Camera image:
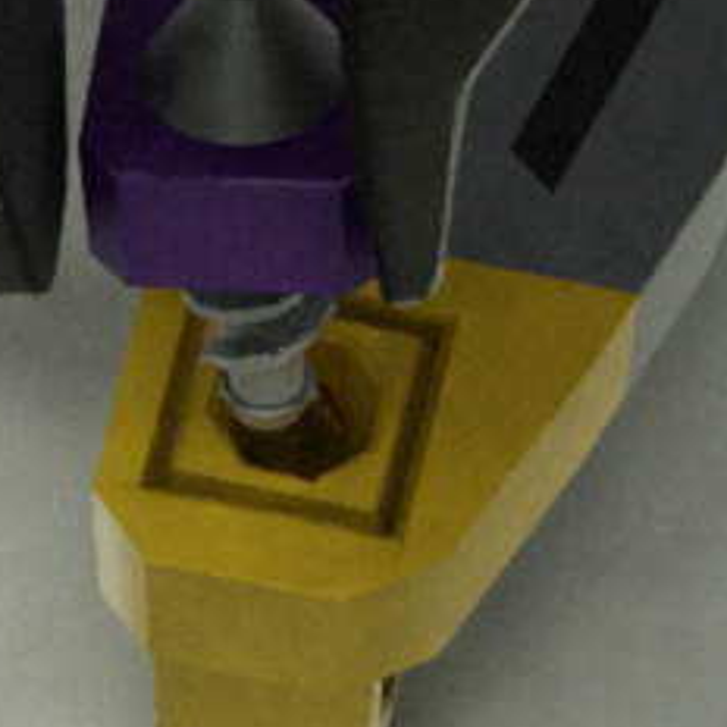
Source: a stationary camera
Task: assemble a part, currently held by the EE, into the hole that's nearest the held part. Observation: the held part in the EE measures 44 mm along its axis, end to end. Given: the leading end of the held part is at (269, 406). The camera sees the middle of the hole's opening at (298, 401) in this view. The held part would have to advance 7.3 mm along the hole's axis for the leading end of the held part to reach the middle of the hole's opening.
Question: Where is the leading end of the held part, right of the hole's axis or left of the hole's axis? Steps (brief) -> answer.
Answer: Lower end at (269, 406), hole at (298, 401)
Gap along the axis ≈ 7.3 mm
Pushed straight in, it lands at (268, 455)
Its miss has a component of 29.4 px left
Scale that way ≈ 13.26 px/mm
Offset = 29.4 / 13.26 = 2.2 mm
Answer: Left
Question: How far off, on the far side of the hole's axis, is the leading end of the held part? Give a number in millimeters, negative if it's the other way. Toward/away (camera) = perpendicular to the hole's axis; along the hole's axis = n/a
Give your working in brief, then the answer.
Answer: Lower end at (269, 406), hole at (298, 401)
Gap along the axis ≈ 7.3 mm
Pushed straight in, it lands at (268, 455)
Its miss has a component of 54.6 px closer to the camera
Scale that way ≈ 11.48 px/mm
Offset = 54.6 / 11.48 = 4.8 mm
Answer: -4.8
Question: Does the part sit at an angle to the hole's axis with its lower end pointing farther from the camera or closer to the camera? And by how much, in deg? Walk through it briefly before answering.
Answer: If it were straight, the part would be seen about 30° from end-on
It's seen about 42° from end-on
Its top leans 42 - 30 = 12° farther from the camera, so its lower end points closer to the camera
Answer: 12° closer
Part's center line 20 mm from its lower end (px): (255, 216)
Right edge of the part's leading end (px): (311, 405)
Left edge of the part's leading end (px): (226, 407)
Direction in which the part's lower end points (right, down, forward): [0.07, 0.64, 0.77]
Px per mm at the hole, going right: 13.2
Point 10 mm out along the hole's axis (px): (299, 332)
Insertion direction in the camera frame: [0.02, 0.47, 0.88]
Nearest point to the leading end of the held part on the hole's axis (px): (299, 351)
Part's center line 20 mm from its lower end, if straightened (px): (269, 261)
